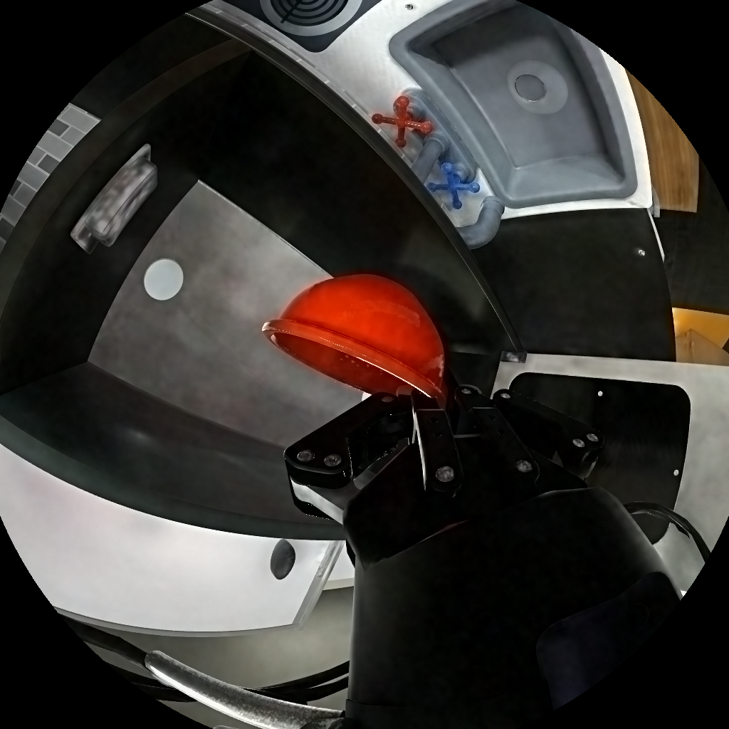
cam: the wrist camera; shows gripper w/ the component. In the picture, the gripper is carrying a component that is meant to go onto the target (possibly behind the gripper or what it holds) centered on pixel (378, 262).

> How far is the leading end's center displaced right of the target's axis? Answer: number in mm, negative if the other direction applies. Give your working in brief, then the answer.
Leading end at (384, 297), target at (378, 262)
Gap along the axis ≈ 30.7 mm
Pushed straight on, it lands at (400, 259)
Its miss has a component of 18.9 px right
Scale that way ≈ 1.47 px/mm
Offset = 18.9 / 1.47 = 12.9 mm
Final answer: 12.9

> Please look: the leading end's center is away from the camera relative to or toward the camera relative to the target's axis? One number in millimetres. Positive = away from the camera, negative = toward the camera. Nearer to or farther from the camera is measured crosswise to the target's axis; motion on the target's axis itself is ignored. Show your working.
Leading end at (384, 297), target at (378, 262)
Gap along the axis ≈ 30.7 mm
Pushed straight on, it lands at (400, 259)
Its miss has a component of 11.9 px toward the camera
Scale that way ≈ 0.79 px/mm
Offset = 11.9 / 0.79 = 15.1 mm
Final answer: -15.1

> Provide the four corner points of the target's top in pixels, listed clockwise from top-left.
(253, 50), (520, 358), (418, 348), (198, 179)

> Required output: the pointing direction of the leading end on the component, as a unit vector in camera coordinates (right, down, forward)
[0.39, -0.90, 0.20]

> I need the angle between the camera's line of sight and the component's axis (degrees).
64°

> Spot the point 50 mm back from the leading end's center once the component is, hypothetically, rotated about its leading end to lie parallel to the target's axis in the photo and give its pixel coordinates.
(351, 371)
